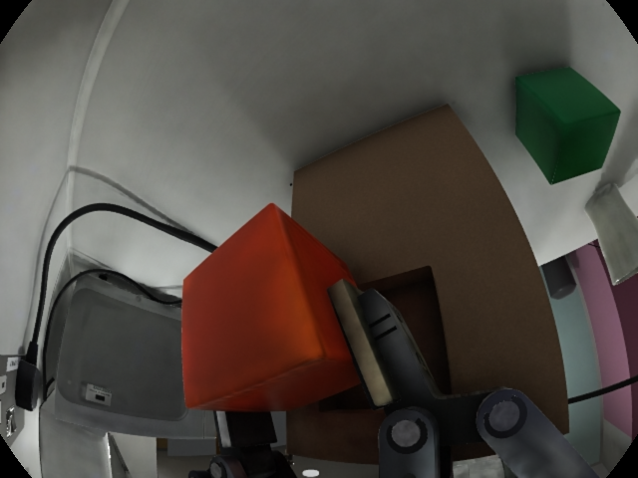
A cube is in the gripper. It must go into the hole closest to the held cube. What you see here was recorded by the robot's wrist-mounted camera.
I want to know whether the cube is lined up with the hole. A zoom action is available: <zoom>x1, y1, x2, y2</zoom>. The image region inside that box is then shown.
<zoom>160, 88, 550, 478</zoom>
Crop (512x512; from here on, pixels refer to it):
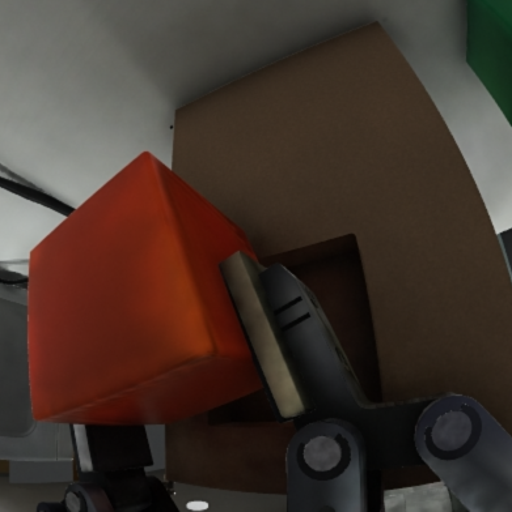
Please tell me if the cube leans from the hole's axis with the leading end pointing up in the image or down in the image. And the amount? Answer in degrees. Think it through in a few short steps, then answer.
Leading end at [207, 329]
30 mm back along its center line: [141, 308]
If it were straight, that would be at [142, 311]
The difference has a component of 3.0 px up in the image
At about 3.89 px/mm, that's 3.0 / 3.89 = 0.8 mm
Its rear end leans asin(0.8 / 30) = 2° that way, so its leading end points down in the image
So: 2° down
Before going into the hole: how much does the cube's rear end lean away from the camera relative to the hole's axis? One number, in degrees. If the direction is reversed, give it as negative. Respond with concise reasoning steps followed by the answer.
If it were straight, the cube would be seen about 34° from end-on
It's seen about 35° from end-on
Its rear end leans 35 - 34 = 1° farther from the camera, so its leading end points closer to the camera
So: 1
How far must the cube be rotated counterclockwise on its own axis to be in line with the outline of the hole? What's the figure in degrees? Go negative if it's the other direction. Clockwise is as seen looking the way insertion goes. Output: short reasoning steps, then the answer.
Across its leading end, its midline runs from [187, 266] to [232, 401]
Matched to the hole, that would run from [207, 258] to [207, 406]
So it's rolled about 20° counterclockwise
So: -20
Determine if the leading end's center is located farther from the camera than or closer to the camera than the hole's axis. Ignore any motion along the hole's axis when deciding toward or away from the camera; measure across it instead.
Farther
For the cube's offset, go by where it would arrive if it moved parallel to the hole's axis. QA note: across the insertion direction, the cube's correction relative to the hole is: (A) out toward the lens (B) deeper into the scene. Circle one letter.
A
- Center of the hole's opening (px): [282, 337]
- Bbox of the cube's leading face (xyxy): [138, 229, 307, 424]
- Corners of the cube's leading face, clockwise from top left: [138, 298], [244, 229], [307, 367], [168, 424]
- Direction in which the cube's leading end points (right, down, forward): [0.55, 0.46, 0.70]
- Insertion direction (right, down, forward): [0.54, 0.44, 0.72]
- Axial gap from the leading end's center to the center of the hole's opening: 3.4 mm
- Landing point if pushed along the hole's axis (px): [213, 330]
